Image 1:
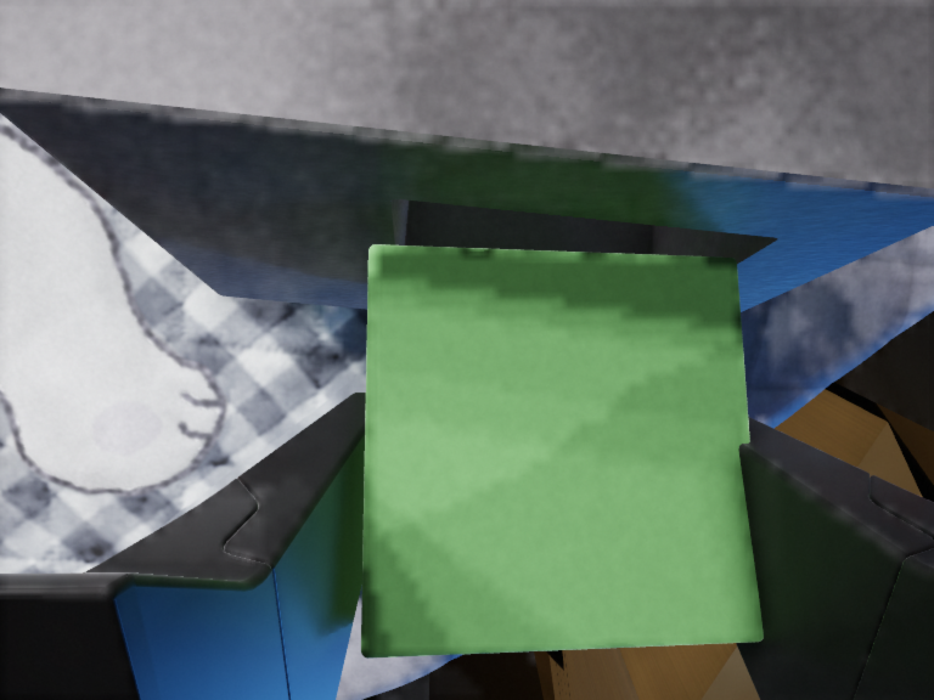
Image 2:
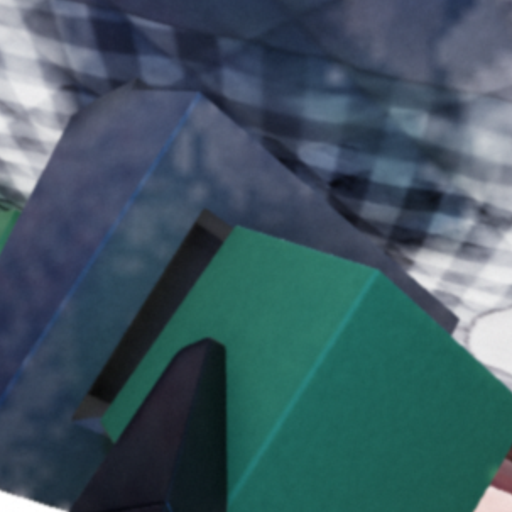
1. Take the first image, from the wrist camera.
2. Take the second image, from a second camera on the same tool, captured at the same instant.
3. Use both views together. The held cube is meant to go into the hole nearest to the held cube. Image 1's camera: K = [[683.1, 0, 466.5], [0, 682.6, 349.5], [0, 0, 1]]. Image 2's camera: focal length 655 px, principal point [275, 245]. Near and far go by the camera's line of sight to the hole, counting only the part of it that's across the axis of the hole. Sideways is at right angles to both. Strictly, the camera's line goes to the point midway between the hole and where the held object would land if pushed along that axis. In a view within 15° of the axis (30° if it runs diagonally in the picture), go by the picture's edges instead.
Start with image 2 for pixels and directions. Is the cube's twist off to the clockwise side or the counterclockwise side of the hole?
clockwise
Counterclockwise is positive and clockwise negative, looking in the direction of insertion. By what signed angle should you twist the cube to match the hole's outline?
+3°
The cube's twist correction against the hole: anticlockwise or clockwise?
The twist correction is anticlockwise.
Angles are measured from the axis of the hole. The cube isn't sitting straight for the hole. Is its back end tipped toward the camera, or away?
Toward
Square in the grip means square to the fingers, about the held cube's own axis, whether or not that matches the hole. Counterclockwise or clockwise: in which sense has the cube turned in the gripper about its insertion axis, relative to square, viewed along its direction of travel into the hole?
Clockwise
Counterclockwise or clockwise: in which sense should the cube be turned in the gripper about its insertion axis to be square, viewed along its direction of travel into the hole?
Counterclockwise
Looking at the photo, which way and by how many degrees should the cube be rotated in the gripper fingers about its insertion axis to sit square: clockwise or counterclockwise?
counterclockwise, 5°
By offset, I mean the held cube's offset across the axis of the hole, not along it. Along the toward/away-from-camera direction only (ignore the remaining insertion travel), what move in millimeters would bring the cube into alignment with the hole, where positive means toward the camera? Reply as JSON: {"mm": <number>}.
{"mm": 5}
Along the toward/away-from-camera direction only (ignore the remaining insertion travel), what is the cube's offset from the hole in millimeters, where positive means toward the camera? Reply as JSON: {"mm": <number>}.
{"mm": -5}
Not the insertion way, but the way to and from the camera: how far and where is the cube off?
5 mm too far from the camera
